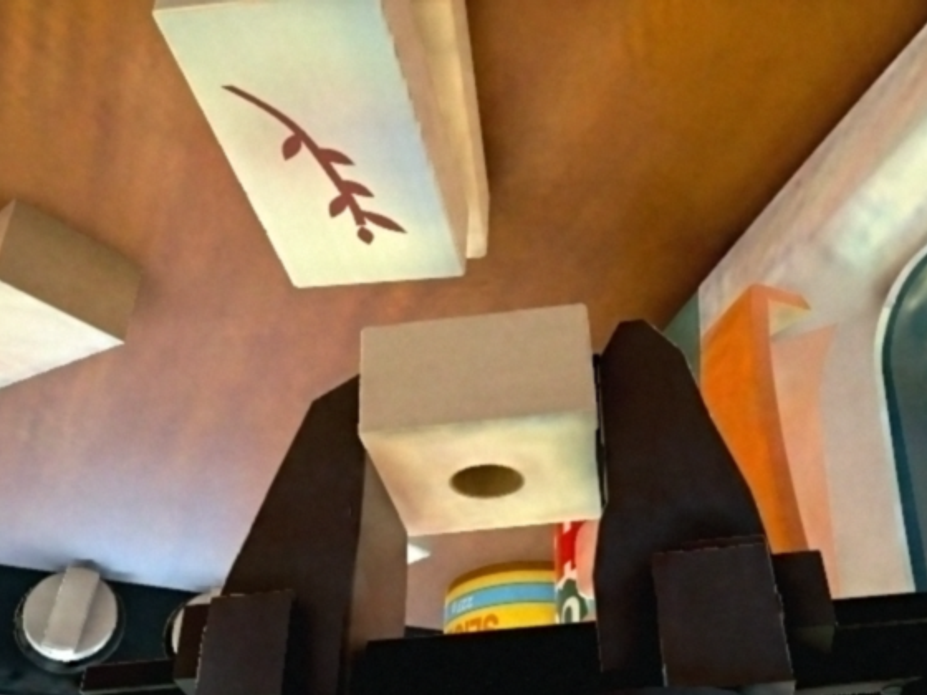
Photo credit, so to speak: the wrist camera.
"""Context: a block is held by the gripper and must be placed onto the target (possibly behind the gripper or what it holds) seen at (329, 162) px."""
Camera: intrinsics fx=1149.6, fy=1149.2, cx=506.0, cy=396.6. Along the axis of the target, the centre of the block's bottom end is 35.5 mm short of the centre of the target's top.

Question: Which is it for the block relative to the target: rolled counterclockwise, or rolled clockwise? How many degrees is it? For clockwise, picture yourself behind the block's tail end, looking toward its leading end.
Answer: 1.5° clockwise

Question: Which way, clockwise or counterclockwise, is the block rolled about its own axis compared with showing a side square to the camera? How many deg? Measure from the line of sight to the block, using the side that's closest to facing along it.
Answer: 6.8° counterclockwise

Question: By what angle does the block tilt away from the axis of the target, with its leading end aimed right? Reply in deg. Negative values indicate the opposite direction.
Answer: -4.1

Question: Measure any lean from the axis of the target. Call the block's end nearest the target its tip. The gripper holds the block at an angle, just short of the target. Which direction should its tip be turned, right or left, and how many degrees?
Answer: Right, 4.1 degrees

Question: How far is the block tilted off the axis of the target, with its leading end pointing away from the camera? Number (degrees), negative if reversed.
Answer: 0.9

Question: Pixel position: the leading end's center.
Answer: (488, 376)

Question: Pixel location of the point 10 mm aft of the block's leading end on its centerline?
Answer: (491, 440)

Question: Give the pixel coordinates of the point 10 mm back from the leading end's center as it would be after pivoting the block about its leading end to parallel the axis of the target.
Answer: (486, 440)

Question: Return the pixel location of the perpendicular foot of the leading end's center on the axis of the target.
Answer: (300, 360)

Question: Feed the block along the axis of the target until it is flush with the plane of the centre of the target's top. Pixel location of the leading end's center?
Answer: (497, 180)
